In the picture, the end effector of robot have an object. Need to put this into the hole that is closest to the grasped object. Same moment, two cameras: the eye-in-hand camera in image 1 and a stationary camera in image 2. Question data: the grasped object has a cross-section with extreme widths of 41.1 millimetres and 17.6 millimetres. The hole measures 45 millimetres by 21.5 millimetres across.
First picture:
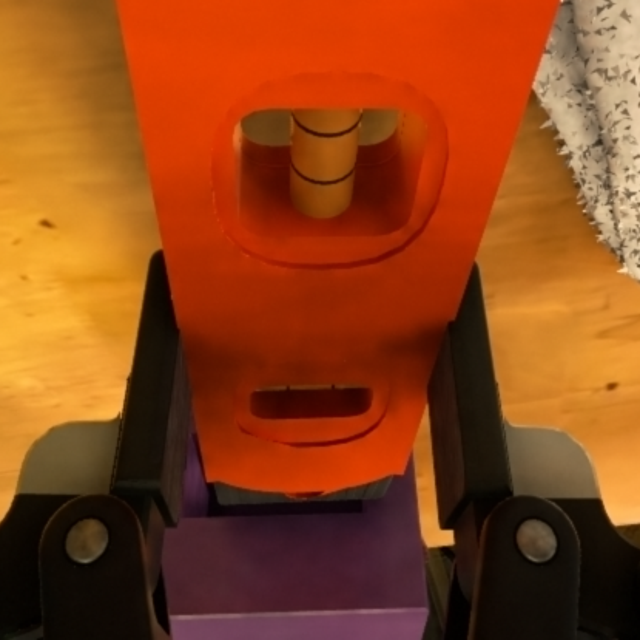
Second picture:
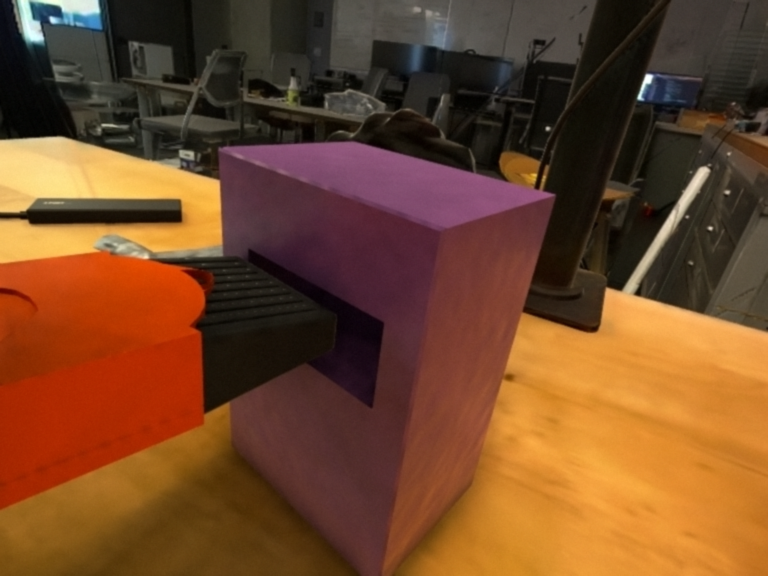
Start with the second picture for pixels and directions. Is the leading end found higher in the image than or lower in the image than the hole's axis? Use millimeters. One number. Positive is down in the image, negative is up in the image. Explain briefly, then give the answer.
Leading end at [282, 297], hole at [305, 322]
Gap along the axis ≈ 1.5 mm
Pushed straight in, it lands at [288, 295]
Its miss has a component of 31.5 px up in the image
Scale that way ≈ 4.33 px/mm
Offset = 31.5 / 4.33 = 7.3 mm
=> -7.3
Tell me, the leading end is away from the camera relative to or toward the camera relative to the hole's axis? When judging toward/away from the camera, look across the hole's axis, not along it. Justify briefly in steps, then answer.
The second picture: leading end at [282, 297], hole at [305, 322]
The first picture: leading end at [301, 485], hole at [276, 471]
Let g be the gap along the axis, d the offset away from the second picture's camera, and s the offset downward in the second picture
s ≈ -7.3 mm
In the second picture it looks 2.5 mm out along the axis: 0.82 g + 0.57 d + 0.02 s = 2.5
In the first picture it looks 5.5 mm across the axis (right is positive): 0.89 d - 0.45 s = 5.5
Solving: g = 1.5 mm, d = 2.5 mm
=> away
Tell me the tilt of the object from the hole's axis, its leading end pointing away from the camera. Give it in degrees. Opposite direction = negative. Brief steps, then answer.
If it were straight, the object would be seen about 57° from end-on
It's seen about 58° from end-on
Its back end leans 58 - 57 = 1° away from the camera, so its leading end points toward the camera
=> -1
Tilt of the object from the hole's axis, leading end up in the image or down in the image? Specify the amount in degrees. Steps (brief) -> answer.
Leading end at [282, 297]
30 mm back along its center line: [144, 331]
If it were straight, that would be at [149, 342]
The difference has a component of 13.0 px up in the image
At about 5.48 px/mm, that's 13.0 / 5.48 = 2.4 mm
Its back end leans asin(2.4 / 30) = 5° that way, so its leading end points down in the image
=> down, 5 degrees
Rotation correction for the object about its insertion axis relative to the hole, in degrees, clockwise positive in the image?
+2
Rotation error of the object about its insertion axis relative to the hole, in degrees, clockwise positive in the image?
-2
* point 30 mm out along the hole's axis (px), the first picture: [267, 413]
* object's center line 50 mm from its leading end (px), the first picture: [307, 391]
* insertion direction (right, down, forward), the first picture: [0.01, 0.69, 0.73]
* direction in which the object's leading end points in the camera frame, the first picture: [-0.06, 0.65, 0.76]
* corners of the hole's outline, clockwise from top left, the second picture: [247, 247], [384, 322], [372, 409], [248, 322]
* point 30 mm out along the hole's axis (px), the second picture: [176, 375]
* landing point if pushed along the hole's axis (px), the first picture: [301, 488]
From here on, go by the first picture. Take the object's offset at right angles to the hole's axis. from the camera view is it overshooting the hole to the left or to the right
to the right
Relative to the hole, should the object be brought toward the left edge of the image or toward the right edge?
It should be brought toward the left edge.
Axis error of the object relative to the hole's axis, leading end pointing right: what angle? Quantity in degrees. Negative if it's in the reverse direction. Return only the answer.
-3
